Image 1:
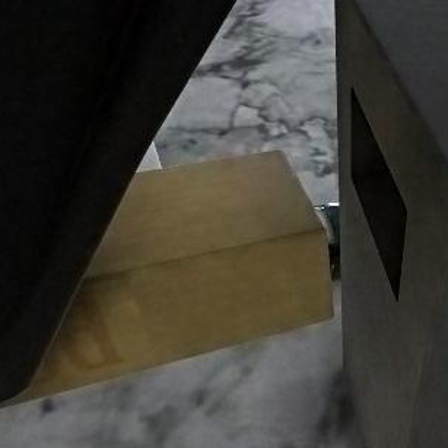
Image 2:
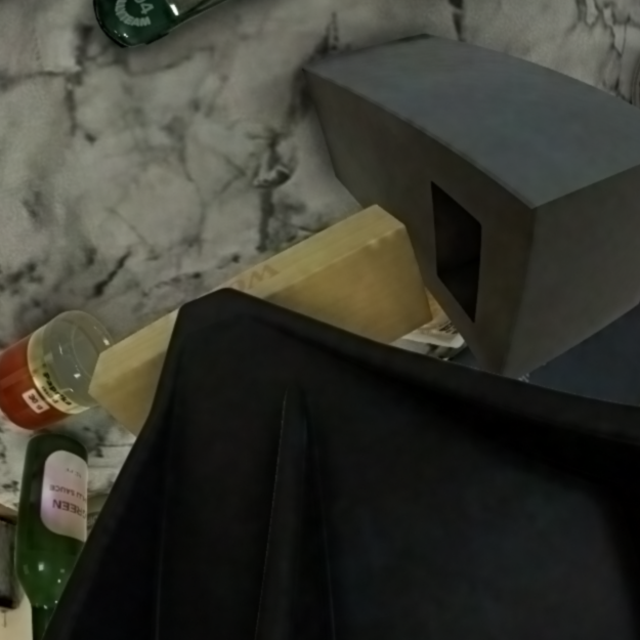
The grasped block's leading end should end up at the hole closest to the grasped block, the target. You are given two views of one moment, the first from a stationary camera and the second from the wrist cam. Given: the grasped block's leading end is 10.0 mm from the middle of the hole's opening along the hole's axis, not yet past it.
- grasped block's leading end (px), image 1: (307, 227)
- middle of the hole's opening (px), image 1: (373, 190)
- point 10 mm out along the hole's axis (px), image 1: (304, 200)
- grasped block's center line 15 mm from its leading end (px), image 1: (199, 250)
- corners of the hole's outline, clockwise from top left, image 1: (350, 83), (407, 210), (397, 304), (350, 176)
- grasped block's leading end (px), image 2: (406, 261)
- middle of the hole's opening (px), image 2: (455, 254)
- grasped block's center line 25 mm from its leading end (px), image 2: (305, 313)
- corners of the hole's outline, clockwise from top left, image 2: (430, 179), (481, 224), (474, 324), (436, 275)
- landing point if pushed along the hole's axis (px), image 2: (445, 245)
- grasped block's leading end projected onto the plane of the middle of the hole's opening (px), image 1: (374, 216)
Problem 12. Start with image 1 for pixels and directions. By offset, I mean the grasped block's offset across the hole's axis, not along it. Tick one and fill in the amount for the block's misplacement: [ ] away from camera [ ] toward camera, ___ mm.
Away from camera, 2.5 mm
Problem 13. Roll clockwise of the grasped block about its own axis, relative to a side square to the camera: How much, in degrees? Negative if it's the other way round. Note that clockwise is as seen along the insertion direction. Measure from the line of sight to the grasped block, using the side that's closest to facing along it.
33
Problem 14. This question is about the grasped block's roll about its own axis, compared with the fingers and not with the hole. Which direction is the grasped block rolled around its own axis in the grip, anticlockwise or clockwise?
anticlockwise
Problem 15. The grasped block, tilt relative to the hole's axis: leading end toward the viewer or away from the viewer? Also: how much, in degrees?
away, 5°
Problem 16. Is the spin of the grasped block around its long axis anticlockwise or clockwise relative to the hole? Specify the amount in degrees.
anticlockwise, 13°
